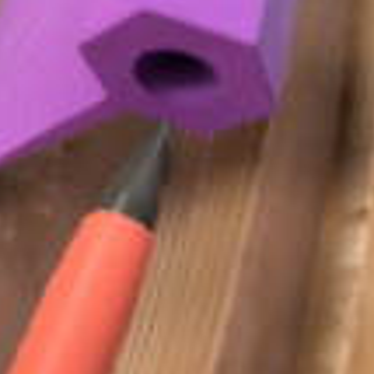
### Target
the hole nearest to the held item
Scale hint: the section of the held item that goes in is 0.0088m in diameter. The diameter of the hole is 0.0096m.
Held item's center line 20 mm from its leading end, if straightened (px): (121, 286)
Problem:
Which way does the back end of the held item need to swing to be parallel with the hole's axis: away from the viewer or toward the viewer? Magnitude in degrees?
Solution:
Toward, 4°
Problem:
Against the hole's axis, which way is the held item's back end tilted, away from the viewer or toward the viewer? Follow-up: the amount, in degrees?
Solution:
Away, 4°
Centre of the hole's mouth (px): (177, 78)
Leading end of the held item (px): (167, 118)
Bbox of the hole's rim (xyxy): [133, 49, 221, 104]
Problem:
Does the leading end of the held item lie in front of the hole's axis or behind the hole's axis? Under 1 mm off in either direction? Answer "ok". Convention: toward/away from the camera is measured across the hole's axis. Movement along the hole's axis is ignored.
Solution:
ok
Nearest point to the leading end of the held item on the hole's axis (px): (167, 116)
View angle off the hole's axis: 54°
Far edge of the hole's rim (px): (171, 101)
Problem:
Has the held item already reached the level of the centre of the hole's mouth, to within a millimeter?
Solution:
No
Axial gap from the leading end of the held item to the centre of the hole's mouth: 5 mm
